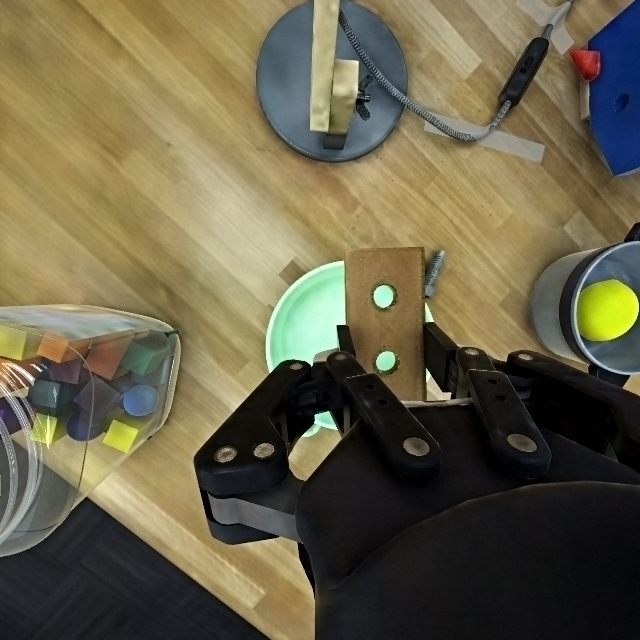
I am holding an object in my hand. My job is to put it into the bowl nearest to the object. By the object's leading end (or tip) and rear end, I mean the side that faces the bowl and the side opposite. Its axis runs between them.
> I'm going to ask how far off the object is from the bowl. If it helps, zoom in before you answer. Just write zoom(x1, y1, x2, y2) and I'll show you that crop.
zoom(140, 110, 530, 500)
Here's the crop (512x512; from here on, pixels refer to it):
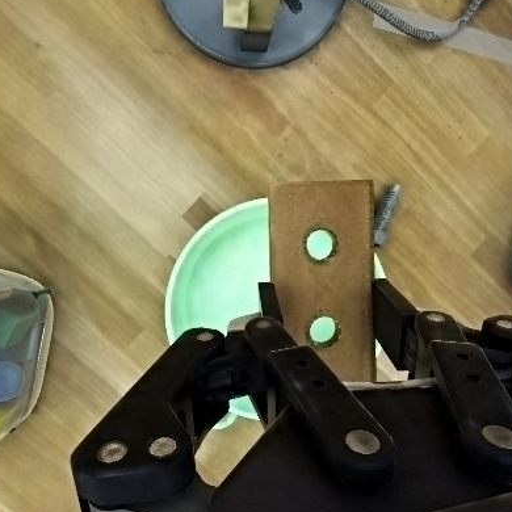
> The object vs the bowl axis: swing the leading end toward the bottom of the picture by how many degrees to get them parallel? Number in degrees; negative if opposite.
-2.3
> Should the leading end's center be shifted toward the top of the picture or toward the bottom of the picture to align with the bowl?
Down
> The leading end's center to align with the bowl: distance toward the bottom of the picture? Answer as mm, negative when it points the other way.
+28.2
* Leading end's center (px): (319, 287)
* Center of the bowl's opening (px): (279, 312)
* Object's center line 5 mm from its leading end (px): (321, 288)
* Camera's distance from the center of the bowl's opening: 27.5 cm
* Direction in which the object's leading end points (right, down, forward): [0.01, -0.05, 1.00]
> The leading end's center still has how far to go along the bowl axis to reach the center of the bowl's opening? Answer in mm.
Unclear from nearly end-on: about 83 to 111 mm. A side view would help.
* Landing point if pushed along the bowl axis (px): (281, 271)
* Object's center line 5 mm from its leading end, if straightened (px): (322, 289)
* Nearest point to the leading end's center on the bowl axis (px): (316, 351)
